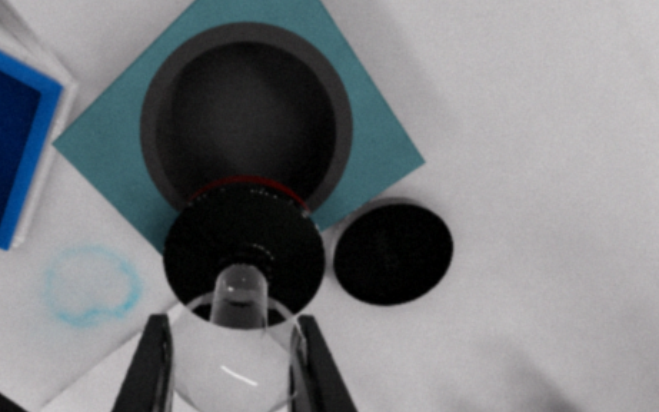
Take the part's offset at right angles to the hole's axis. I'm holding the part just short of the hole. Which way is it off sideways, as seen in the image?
Right.
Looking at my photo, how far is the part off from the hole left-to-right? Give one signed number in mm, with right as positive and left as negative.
+2.7 mm
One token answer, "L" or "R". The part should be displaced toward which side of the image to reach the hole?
L
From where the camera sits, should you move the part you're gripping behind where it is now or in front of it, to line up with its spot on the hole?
In front
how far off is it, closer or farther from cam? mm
farther, 34.3 mm
